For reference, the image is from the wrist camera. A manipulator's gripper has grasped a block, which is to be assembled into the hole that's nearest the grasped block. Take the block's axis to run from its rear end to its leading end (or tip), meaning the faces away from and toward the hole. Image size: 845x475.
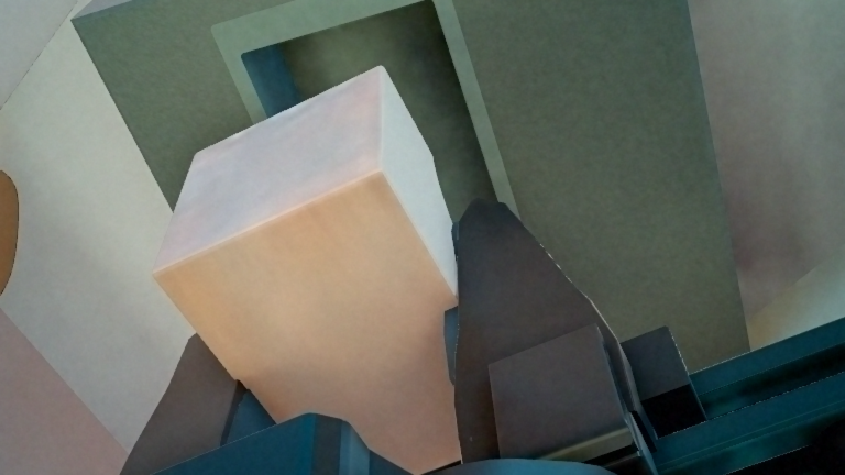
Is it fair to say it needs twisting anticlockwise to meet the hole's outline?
No

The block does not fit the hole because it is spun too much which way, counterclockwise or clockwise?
counterclockwise

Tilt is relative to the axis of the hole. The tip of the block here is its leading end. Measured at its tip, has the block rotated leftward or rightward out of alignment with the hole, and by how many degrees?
Leftward, 6°

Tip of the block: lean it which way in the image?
Right

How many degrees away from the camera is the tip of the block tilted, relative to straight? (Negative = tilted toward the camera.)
2°

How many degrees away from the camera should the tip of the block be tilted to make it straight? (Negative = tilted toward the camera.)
-2°

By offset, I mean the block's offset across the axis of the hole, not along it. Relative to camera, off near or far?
Far

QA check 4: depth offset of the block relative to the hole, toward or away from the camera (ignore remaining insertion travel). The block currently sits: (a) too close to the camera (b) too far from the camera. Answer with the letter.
b

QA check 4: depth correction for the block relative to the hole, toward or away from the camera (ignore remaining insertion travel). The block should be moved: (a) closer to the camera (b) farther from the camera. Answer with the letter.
a
